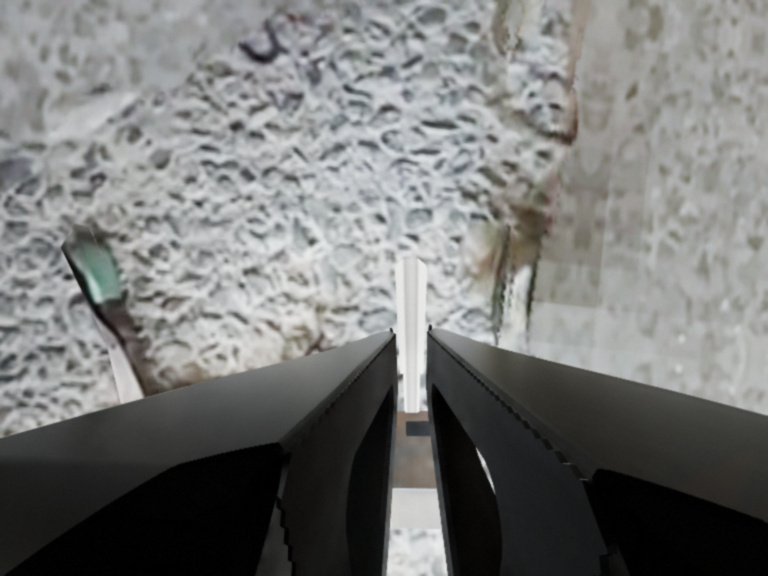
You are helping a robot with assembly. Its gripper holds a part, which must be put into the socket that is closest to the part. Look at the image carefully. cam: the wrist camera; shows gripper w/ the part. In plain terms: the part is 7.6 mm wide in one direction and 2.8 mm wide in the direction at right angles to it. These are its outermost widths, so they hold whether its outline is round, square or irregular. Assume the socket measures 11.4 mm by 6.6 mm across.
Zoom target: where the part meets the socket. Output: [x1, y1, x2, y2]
[350, 350, 480, 480]
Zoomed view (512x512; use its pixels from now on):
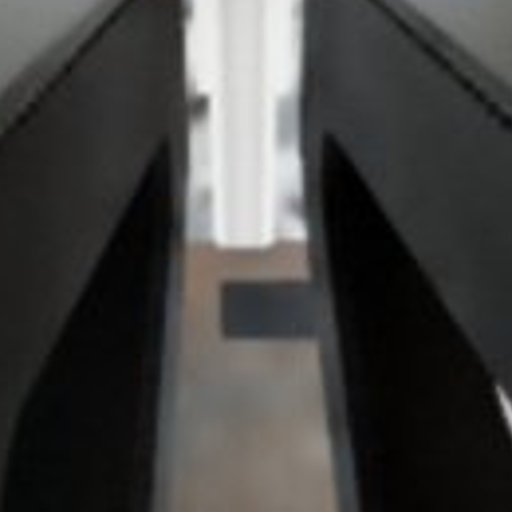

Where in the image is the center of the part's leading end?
(243, 232)

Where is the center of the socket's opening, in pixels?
(273, 309)

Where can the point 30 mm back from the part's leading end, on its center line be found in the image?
(241, 33)

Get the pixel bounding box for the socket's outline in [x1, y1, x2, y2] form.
[219, 279, 329, 339]

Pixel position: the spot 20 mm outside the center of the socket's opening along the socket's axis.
(274, 198)

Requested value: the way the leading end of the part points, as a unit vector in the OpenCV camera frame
[0.06, 0.80, 0.60]

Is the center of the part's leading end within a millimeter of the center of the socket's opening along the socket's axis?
No

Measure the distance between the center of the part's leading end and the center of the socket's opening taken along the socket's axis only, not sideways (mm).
19 mm

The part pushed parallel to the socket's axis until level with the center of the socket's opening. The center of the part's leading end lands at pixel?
(245, 335)

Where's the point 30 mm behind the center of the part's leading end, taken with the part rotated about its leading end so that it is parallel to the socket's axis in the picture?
(239, 18)

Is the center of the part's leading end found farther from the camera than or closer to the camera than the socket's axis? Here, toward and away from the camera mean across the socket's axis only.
Closer

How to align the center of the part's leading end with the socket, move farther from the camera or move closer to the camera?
Farther

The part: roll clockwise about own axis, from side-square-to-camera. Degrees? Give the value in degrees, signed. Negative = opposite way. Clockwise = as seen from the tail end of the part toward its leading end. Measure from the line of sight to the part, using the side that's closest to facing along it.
-2.4

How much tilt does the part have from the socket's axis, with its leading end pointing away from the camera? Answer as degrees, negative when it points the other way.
2.9

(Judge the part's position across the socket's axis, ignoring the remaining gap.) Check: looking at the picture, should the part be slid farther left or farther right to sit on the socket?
Farther right

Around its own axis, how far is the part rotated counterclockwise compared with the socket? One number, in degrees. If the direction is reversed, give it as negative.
0.1
